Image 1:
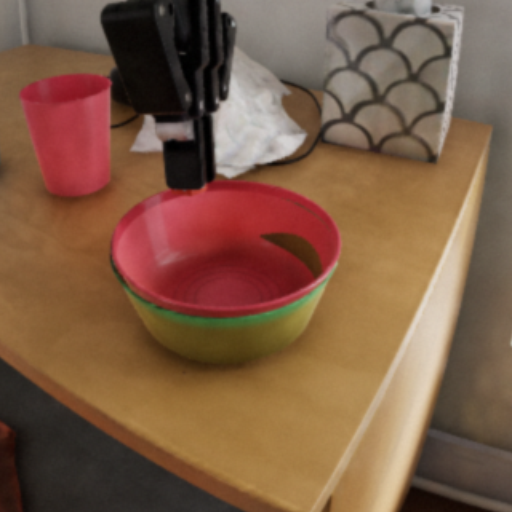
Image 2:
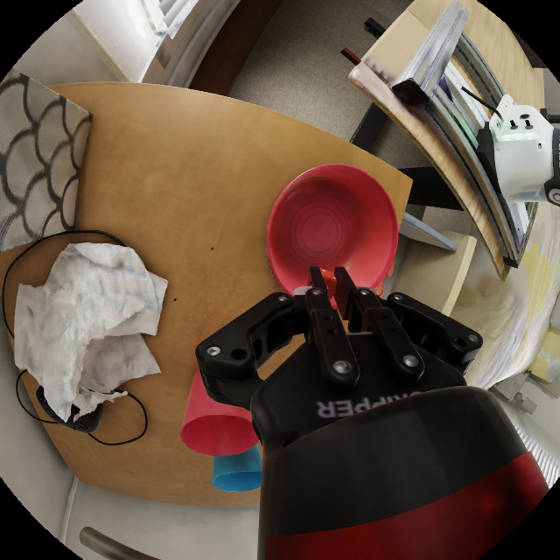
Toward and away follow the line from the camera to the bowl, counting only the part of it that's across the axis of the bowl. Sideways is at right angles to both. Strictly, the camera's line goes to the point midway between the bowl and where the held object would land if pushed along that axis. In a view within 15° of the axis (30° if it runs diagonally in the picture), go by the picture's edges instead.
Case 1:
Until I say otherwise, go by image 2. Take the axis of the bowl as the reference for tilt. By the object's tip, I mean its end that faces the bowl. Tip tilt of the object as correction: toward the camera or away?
As correction, the tip should be tilted 10° toward the camera.
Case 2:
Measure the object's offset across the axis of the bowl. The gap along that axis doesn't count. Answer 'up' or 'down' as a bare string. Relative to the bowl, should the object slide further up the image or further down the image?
up
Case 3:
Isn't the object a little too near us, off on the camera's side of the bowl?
Yes
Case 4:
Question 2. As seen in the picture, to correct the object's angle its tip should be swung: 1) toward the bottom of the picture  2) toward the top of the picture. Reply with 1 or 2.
1
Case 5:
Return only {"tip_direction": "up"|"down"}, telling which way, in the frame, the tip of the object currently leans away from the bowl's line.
{"tip_direction": "up"}
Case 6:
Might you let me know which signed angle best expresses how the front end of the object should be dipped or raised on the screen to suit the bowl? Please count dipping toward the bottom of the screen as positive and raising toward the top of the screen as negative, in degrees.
+12°
